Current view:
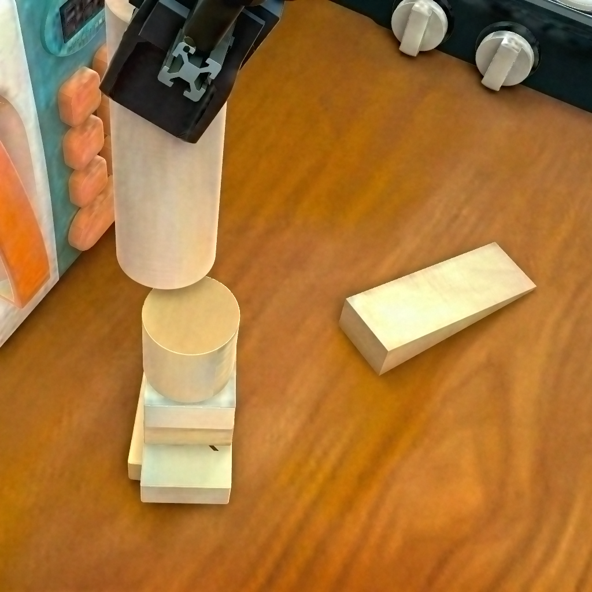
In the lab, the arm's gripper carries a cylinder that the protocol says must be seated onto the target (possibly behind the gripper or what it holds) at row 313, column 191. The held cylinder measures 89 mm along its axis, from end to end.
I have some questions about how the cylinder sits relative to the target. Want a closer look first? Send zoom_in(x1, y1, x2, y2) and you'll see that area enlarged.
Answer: zoom_in(50, 90, 360, 400)
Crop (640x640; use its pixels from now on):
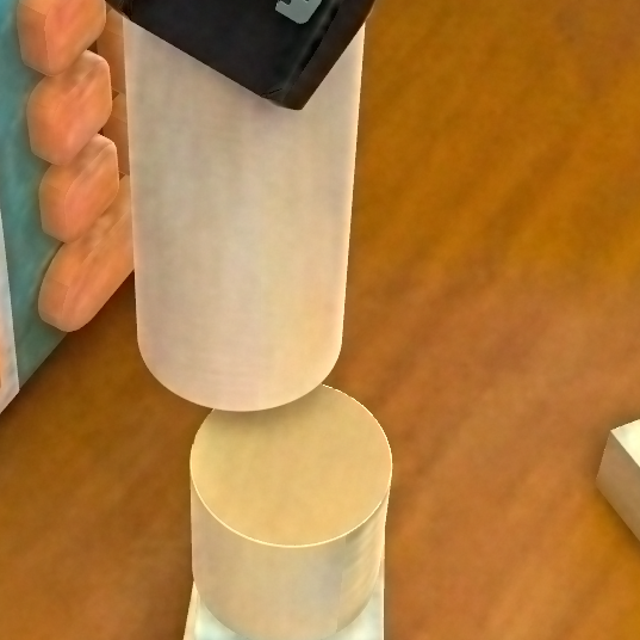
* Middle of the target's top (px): (291, 460)
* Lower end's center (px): (240, 335)
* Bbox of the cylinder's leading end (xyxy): [137, 263, 341, 412]
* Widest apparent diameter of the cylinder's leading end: 203 px
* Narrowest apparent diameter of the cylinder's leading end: 149 px
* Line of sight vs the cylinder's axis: 42 degrees
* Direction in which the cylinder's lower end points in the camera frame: [-0.12, 0.64, 0.76]
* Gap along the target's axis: 8 mm
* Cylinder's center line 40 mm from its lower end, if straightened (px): (243, 148)
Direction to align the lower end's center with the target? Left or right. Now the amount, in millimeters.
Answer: Right, 8 mm
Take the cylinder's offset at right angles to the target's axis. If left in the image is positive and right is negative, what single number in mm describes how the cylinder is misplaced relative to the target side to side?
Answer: +8 mm
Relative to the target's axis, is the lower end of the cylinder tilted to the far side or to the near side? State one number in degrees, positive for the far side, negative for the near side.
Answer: -5
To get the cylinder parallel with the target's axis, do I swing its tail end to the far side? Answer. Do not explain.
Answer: No
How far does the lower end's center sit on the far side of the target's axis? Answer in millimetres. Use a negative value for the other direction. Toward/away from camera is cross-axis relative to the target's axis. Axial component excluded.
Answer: 16
